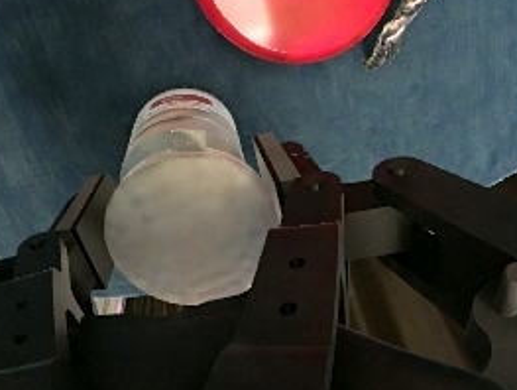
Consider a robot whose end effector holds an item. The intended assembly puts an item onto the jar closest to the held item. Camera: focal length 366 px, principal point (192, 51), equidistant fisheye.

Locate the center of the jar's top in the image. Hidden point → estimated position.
(184, 186)

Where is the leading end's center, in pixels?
(192, 224)

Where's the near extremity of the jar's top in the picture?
(183, 128)

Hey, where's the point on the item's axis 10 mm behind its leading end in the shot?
(191, 239)

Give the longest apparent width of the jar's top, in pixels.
129

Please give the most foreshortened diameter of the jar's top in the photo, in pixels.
104

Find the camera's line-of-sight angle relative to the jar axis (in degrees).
35

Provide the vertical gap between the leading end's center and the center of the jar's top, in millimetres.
23.9

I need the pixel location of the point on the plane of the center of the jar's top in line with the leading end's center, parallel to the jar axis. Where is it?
(191, 182)

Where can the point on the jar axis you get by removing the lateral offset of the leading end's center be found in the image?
(183, 228)

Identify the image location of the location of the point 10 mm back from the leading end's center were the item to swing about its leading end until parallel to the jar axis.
(193, 245)

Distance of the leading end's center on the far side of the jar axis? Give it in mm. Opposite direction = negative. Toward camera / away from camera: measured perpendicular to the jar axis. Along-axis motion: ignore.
-1.7

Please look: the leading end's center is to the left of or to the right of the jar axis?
right

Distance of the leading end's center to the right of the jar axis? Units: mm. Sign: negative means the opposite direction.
+2.8

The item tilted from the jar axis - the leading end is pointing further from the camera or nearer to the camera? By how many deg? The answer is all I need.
14° further

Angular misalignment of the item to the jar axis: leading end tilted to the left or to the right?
right
